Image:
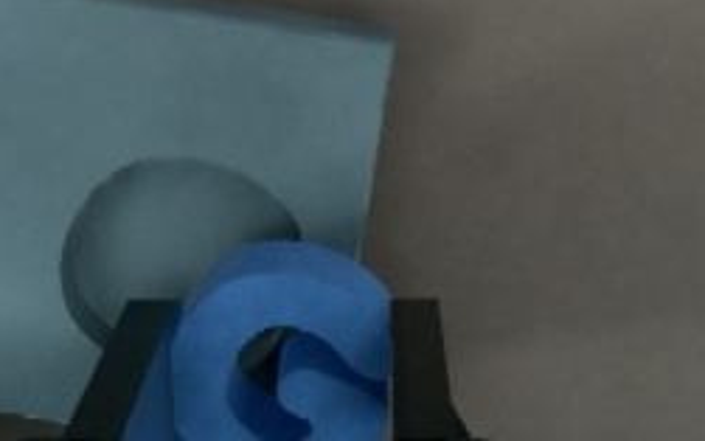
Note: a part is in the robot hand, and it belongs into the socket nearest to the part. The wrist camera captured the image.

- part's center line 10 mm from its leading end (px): [282, 372]
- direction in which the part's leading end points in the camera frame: [0.05, -0.17, 0.98]
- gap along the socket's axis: 2 mm
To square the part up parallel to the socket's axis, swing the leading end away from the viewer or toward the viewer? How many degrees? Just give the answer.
1° away
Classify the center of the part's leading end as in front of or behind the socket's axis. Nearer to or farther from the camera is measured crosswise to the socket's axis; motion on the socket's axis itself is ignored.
behind
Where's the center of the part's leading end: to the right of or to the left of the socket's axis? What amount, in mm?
18 mm right
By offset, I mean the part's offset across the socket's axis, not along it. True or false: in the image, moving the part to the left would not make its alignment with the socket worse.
True
